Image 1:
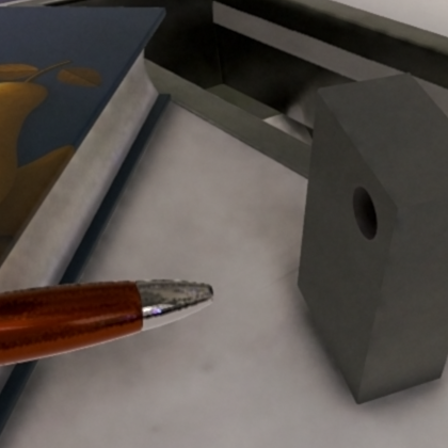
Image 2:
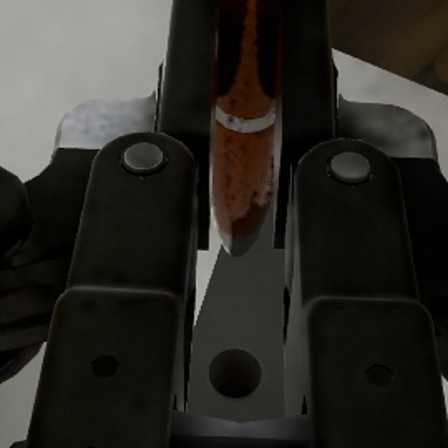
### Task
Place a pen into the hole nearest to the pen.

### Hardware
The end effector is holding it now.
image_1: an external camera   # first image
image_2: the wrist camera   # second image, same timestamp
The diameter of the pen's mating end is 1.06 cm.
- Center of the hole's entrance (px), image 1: [364, 213]
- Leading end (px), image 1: [211, 293]
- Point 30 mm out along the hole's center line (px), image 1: [230, 244]
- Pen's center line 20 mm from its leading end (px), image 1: [112, 309]
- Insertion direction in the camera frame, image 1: [0.93, -0.19, 0.33]
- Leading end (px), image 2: [236, 249]
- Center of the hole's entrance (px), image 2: [235, 373]
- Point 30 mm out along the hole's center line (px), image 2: [241, 304]
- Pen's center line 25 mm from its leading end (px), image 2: [241, 187]
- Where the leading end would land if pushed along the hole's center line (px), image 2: [229, 333]
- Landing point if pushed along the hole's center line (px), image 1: [366, 253]
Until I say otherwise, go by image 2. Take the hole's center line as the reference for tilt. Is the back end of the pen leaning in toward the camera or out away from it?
toward
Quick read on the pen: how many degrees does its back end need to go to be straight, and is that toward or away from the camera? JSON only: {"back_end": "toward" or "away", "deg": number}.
{"back_end": "away", "deg": 6}
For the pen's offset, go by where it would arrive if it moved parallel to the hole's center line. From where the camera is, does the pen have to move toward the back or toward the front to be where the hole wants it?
front
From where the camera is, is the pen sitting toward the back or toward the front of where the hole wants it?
back
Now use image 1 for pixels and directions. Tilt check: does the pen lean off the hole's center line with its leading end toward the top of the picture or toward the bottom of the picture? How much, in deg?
5 deg down
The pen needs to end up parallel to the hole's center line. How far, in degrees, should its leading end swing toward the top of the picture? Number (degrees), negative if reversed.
5
